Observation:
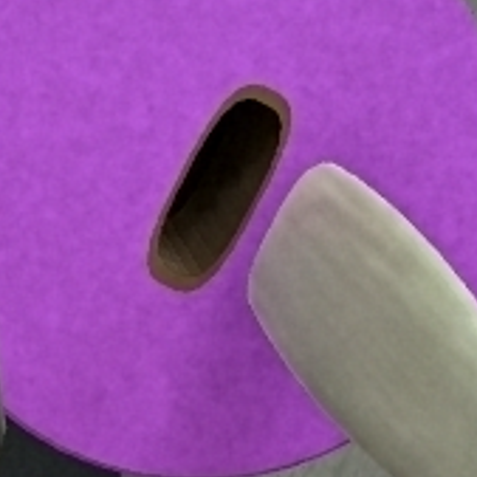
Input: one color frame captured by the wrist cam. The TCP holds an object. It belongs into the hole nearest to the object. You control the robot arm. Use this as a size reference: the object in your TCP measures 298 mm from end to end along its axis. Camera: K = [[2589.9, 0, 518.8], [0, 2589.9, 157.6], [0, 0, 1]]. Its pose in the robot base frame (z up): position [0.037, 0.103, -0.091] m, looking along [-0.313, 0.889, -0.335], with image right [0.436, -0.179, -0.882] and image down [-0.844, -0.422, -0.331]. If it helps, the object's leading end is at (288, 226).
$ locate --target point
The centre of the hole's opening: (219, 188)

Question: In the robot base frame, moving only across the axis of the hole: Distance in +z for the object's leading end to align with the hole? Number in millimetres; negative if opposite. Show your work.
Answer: Move right ≈ -4.6 mm, along [0.39, 0.09, -0.92]
Move down in the image ≈ -0.2 mm, along [-0.89, -0.21, -0.40]
z: -4.6 × -0.92 + -0.2 × -0.4 = 4.3 mm
=> +4.3

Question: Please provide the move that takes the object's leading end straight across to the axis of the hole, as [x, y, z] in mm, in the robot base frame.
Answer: [-1.6, -0.4, 4.3]

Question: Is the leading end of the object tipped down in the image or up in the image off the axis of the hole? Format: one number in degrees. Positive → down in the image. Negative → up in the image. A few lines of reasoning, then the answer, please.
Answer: Leading end at (288, 226)
50 mm back along its center line: (419, 381)
If it were straight, that would be at (391, 356)
The difference has a component of 28.4 px down in the image
At about 10.25 px/mm, that's 28.4 / 10.25 = 2.8 mm
Its back end leans asin(2.8 / 50) = 3° that way, so its leading end points up in the image
=> -3

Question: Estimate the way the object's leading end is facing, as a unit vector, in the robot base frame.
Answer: [-0.20, 0.98, 0.07]

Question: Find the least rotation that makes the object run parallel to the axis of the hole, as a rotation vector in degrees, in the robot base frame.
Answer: [-4, -1, 2]

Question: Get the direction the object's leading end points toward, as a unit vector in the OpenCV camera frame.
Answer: [-0.33, -0.27, 0.91]

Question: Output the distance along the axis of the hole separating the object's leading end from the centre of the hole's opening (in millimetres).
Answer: 18.9 mm

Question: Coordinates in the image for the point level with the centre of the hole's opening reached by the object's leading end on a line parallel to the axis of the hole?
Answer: (257, 187)
